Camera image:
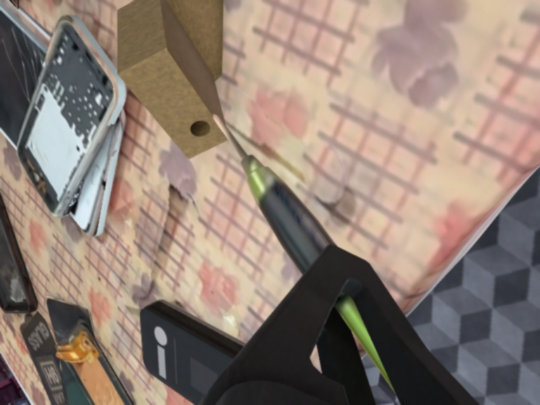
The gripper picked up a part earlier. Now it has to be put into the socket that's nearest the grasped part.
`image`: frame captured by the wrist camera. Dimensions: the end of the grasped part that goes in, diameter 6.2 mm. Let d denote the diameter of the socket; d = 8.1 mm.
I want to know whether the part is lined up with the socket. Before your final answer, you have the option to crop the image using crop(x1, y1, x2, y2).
crop(140, 40, 270, 170)
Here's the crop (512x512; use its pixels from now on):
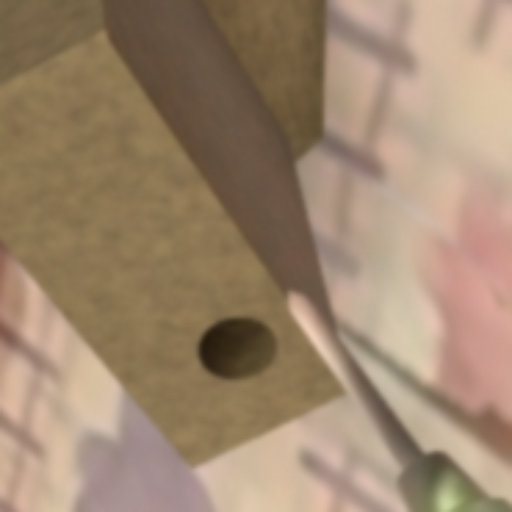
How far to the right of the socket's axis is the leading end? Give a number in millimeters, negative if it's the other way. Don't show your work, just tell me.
6.3
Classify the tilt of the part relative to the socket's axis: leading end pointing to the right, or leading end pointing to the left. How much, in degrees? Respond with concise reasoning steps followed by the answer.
Leading end at (290, 291)
20 mm back along its center line: (387, 425)
If it were straight, that would be at (321, 424)
The difference has a component of 66.1 px to the right
At about 10.84 px/mm, that's 66.1 / 10.84 = 6.1 mm
Its rear end leans asin(6.1 / 20) = 18° that way, so its leading end points to the left
Answer: 18 degrees left
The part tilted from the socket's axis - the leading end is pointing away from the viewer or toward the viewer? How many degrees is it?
8 degrees toward
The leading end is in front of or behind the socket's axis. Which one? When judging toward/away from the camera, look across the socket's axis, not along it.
In front
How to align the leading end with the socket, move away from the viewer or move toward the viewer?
Away
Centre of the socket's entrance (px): (237, 349)
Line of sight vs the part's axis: 49 degrees
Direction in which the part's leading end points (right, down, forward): [-0.51, -0.72, 0.47]
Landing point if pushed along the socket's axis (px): (287, 279)
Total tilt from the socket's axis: 20 degrees
